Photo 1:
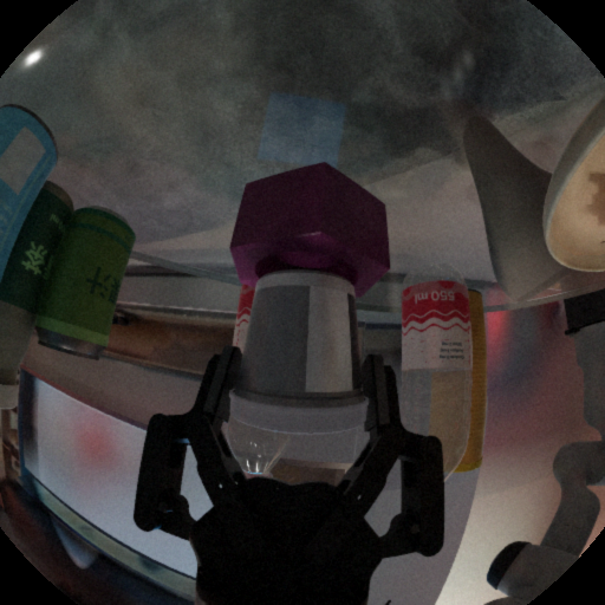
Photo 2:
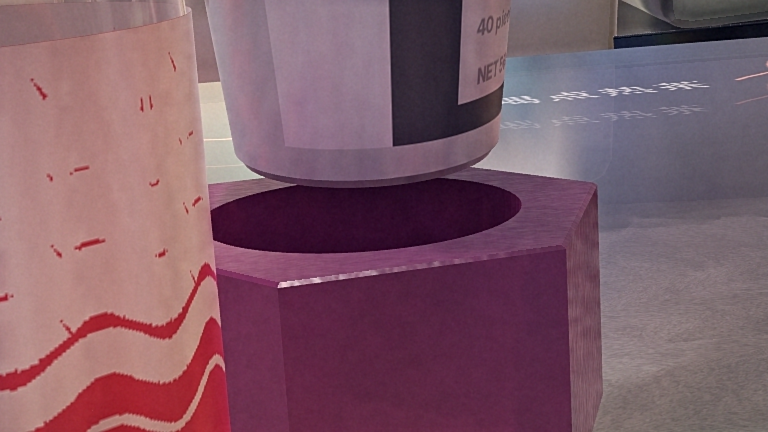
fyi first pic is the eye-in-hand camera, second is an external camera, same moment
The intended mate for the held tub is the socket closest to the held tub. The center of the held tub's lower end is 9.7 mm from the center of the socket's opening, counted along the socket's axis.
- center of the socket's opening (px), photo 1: [306, 276]
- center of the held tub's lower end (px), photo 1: [305, 284]
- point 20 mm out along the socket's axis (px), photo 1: [303, 309]
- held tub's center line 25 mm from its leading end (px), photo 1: [302, 331]
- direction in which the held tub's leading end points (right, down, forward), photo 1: [0.06, -0.98, 0.21]
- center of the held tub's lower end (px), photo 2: [367, 149]
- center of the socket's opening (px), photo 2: [360, 210]
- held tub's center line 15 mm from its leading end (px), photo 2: [363, 74]
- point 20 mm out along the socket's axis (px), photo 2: [353, 106]
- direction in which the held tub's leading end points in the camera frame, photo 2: [0.05, 0.94, 0.32]
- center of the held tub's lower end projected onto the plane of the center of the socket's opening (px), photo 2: [370, 197]
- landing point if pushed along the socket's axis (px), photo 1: [307, 268]
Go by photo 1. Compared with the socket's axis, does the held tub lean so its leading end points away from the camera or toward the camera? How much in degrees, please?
toward, 5°
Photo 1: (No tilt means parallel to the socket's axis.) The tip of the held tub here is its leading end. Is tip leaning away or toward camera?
toward
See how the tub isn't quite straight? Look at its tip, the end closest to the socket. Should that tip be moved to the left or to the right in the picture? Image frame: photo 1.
Right
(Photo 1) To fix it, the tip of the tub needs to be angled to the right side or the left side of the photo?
It needs to be angled to the right side.
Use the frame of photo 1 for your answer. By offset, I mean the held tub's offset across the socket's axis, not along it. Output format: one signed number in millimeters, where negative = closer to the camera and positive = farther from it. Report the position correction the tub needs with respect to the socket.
12
